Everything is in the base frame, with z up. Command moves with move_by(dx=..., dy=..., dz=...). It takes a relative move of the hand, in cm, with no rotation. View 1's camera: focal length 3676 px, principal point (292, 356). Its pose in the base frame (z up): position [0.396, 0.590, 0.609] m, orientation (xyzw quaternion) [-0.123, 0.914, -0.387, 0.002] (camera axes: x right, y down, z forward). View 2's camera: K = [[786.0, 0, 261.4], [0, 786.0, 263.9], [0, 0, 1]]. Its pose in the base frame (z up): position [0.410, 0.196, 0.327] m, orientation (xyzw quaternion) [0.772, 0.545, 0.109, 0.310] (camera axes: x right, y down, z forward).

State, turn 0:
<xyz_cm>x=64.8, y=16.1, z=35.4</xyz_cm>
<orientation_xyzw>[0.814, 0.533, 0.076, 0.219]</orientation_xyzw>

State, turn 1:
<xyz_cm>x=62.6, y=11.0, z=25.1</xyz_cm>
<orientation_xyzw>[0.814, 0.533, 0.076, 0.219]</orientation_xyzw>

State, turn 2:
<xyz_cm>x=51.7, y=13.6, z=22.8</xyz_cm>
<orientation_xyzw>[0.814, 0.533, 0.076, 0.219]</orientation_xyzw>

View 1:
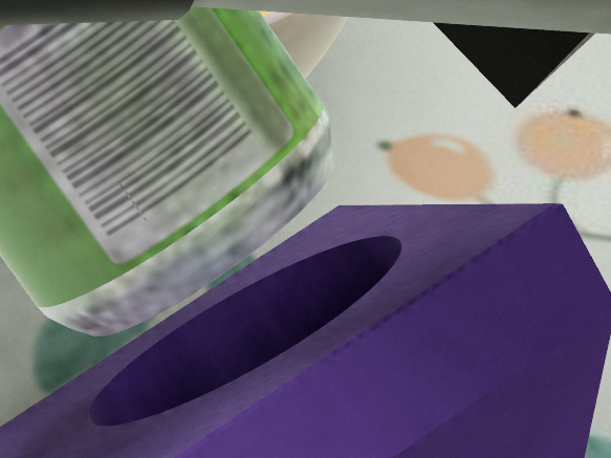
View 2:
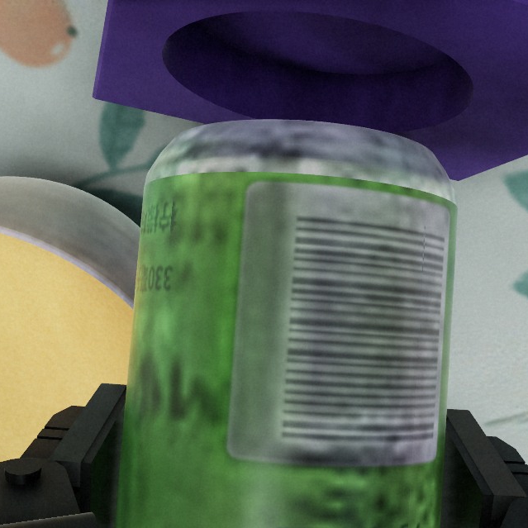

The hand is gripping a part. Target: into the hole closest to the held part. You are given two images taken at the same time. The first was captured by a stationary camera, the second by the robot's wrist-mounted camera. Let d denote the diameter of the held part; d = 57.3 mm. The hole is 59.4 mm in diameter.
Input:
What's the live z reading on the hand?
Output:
22.8 cm
